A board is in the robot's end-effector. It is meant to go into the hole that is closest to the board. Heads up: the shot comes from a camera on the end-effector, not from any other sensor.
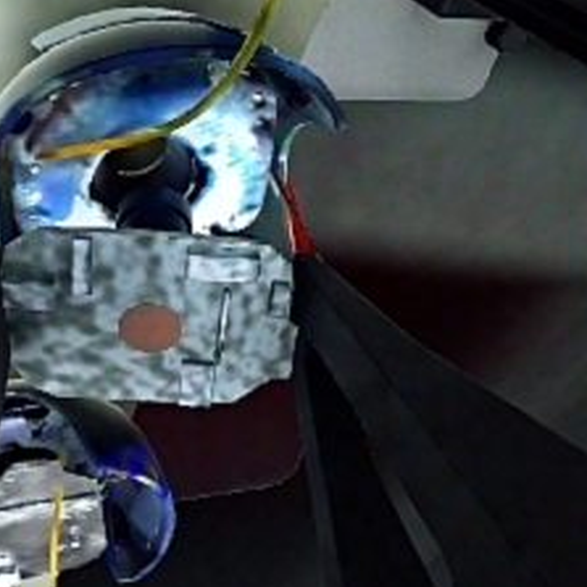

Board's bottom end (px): (154, 215)
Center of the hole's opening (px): (144, 180)
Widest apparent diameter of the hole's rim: 105 px
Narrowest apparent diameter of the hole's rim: 84 px
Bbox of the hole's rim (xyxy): [92, 136, 195, 221]
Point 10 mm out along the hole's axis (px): (153, 207)
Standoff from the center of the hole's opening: 10.7 mm

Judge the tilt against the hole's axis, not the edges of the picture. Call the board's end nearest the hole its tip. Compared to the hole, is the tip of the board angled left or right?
Right.

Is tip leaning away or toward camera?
away

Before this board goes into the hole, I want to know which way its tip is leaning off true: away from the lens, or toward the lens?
Away from the lens

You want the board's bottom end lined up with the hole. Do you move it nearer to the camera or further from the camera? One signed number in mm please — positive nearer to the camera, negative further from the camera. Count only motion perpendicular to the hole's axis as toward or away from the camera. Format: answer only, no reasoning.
1.8

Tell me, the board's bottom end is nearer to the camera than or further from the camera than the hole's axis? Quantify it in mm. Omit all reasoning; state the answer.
1.8 mm further
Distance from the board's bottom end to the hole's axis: 1.8 mm
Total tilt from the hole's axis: 13°
